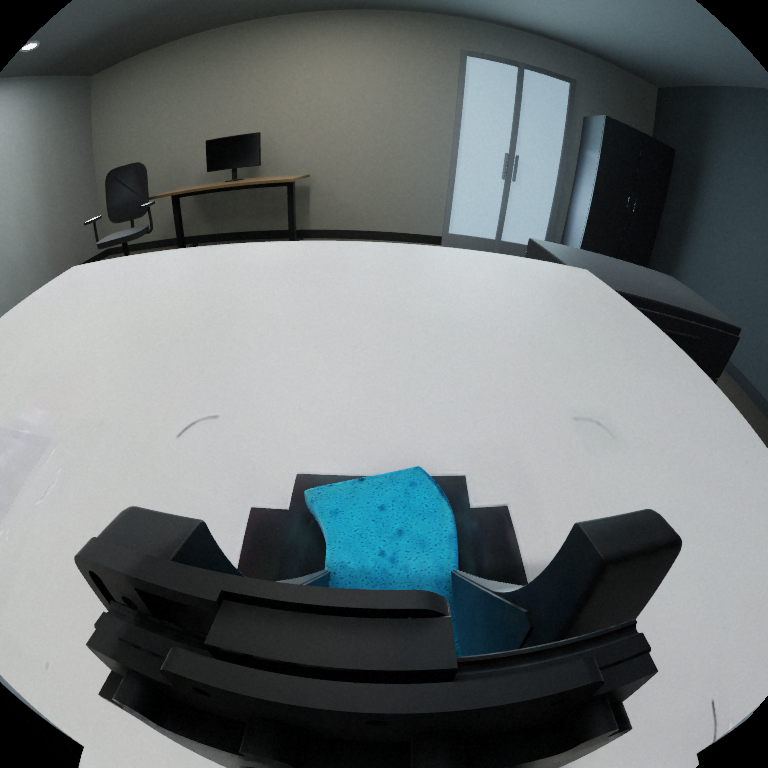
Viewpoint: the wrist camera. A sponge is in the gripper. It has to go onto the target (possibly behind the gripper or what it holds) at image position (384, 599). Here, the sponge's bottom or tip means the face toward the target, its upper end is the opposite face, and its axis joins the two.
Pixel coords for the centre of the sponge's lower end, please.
[388, 582]
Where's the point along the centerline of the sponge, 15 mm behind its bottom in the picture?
[391, 572]
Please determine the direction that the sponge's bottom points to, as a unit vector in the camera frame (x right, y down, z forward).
[-0.07, 0.79, 0.61]
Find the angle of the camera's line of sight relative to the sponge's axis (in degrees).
19.3°
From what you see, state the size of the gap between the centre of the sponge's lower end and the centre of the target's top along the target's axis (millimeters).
2 mm
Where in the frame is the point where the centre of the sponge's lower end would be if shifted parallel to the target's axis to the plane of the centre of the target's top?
[388, 583]
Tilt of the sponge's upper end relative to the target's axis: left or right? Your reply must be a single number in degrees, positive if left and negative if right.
-0.4
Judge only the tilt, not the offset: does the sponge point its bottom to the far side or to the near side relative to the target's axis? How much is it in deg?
near side, 0.2°
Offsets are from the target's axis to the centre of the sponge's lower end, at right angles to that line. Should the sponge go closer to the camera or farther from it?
Closer
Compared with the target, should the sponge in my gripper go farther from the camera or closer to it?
It should go closer to the camera.
